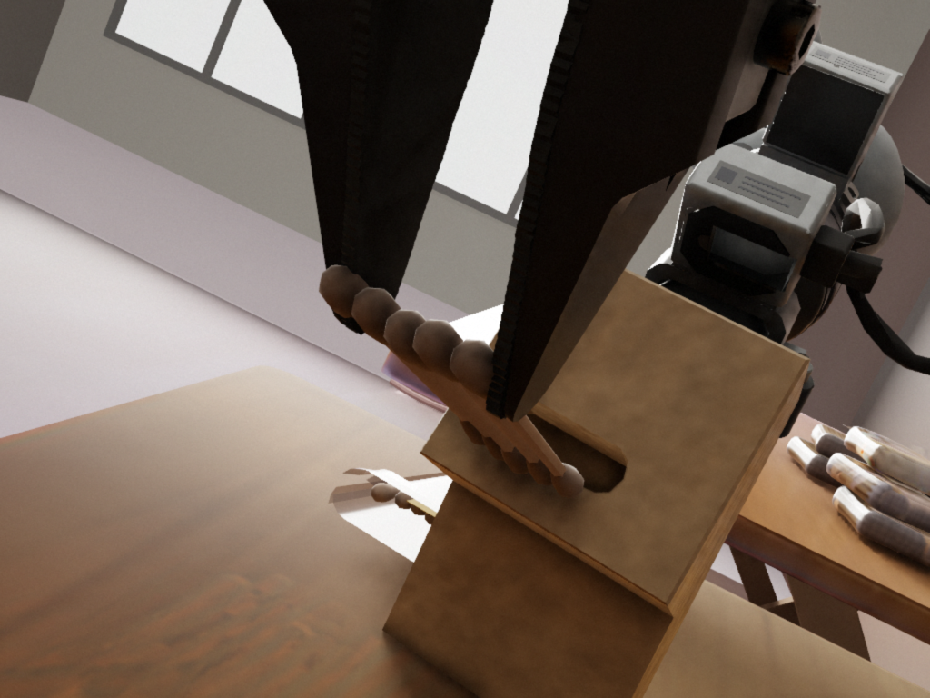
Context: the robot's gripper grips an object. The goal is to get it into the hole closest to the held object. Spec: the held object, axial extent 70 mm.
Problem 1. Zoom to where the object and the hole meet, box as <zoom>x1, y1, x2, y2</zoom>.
<zoom>380, 250, 750, 620</zoom>
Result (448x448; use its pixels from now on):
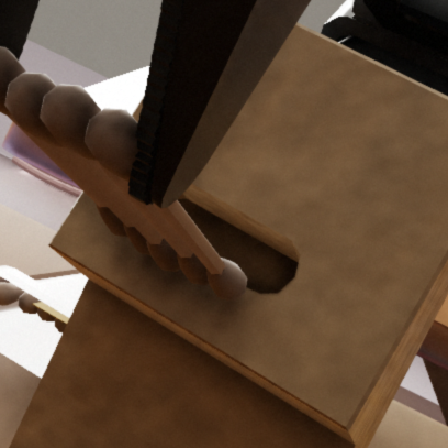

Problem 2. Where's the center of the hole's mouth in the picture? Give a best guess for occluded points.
(211, 234)

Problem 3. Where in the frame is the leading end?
(180, 259)

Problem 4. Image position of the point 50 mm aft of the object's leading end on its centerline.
(83, 152)

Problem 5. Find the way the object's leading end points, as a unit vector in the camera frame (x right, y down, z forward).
[0.24, 0.31, 0.92]

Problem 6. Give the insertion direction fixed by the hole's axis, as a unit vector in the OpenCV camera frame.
[0.23, 0.32, 0.92]

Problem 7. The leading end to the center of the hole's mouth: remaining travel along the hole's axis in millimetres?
1 mm

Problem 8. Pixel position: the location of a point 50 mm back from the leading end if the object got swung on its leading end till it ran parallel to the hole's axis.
(91, 147)

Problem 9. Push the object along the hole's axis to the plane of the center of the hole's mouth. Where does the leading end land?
(181, 260)

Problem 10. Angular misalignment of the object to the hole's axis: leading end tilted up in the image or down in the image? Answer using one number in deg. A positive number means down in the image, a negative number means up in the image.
-1

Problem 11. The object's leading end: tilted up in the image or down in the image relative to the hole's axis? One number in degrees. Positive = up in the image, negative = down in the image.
1

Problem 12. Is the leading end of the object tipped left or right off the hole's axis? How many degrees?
Right, 1°

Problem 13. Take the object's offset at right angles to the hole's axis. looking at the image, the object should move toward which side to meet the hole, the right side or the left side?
the right side

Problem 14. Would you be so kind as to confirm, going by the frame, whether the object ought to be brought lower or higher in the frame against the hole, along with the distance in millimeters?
Higher, 3 mm

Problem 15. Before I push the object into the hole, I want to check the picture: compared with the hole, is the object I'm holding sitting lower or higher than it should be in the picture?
lower
